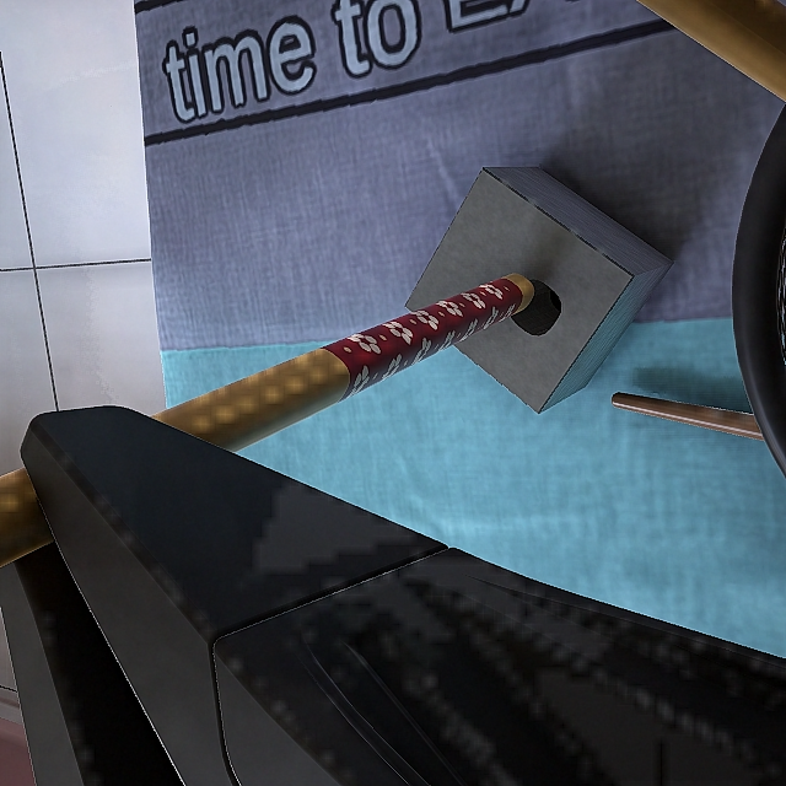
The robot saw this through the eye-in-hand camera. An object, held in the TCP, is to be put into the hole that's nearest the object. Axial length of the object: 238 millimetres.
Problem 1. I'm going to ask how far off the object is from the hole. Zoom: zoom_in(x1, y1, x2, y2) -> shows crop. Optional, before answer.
zoom_in(430, 230, 590, 390)
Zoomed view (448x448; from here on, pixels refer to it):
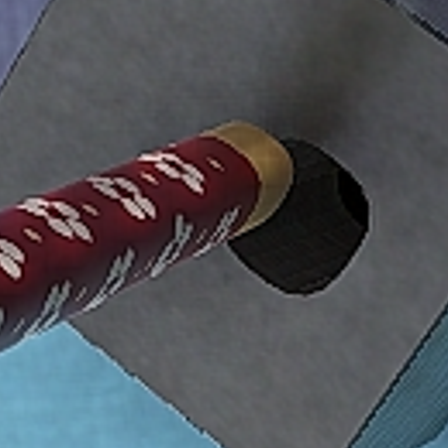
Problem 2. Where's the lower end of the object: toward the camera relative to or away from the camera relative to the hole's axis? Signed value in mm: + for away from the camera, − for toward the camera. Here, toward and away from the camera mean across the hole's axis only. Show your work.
Leading end at (247, 171), hole at (294, 217)
Gap along the axis ≈ 3.2 mm
Pushed straight in, it lands at (264, 167)
Its miss has a component of 14.3 px away from the camera
Scale that way ≈ 11.64 px/mm
Offset = 14.3 / 11.64 = 1.2 mm
=> 1.2
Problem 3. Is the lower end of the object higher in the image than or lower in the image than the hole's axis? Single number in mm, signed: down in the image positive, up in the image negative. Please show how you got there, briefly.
Leading end at (247, 171), hole at (294, 217)
Gap along the axis ≈ 3.2 mm
Pushed straight in, it lands at (264, 167)
Its miss has a component of 56.7 px up in the image
Scale that way ≈ 12.5 px/mm
Offset = 56.7 / 12.5 = 4.5 mm
=> -4.5
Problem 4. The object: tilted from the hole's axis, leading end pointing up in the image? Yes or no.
yes
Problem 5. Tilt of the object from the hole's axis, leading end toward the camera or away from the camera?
away
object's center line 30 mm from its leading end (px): (105, 234)
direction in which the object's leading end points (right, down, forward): [0.44, -0.24, 0.86]
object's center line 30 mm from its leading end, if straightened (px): (71, 221)
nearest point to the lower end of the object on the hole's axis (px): (278, 222)
